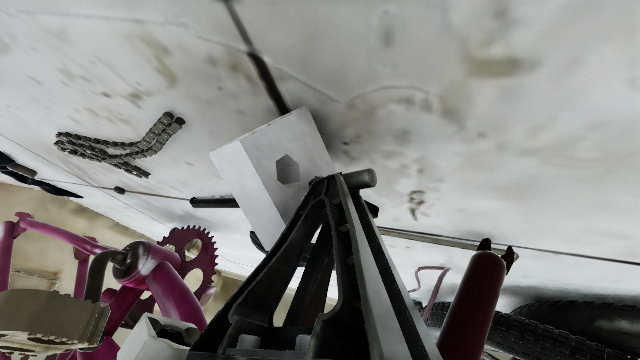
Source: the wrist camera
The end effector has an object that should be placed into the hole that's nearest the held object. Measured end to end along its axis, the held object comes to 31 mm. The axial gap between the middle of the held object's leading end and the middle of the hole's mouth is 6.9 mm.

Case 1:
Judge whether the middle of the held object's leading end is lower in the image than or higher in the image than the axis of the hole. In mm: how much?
10 mm lower
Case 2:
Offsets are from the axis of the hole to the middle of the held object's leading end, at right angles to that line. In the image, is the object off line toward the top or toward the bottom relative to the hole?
Toward the bottom
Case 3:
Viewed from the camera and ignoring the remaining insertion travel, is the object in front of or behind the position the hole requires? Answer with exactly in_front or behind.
behind
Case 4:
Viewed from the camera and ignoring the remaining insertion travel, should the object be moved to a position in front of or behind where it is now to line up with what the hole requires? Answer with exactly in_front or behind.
in_front
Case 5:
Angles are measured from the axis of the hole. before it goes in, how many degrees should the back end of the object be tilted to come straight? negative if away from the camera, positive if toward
+5.9°
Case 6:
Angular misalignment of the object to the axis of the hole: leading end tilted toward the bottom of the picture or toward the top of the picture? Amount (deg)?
1.1 deg down
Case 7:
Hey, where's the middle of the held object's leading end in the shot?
(313, 188)
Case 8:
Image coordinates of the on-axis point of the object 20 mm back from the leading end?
(349, 181)
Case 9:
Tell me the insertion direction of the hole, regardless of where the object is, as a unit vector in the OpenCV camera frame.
[-0.75, 0.14, 0.65]
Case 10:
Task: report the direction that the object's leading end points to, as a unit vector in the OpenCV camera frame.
[-0.80, 0.17, 0.57]
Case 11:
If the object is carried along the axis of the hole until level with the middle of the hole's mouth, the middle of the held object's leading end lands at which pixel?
(303, 190)
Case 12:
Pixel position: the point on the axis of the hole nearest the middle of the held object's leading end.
(298, 169)
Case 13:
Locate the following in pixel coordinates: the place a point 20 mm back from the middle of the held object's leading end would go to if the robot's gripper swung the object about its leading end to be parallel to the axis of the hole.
(347, 183)
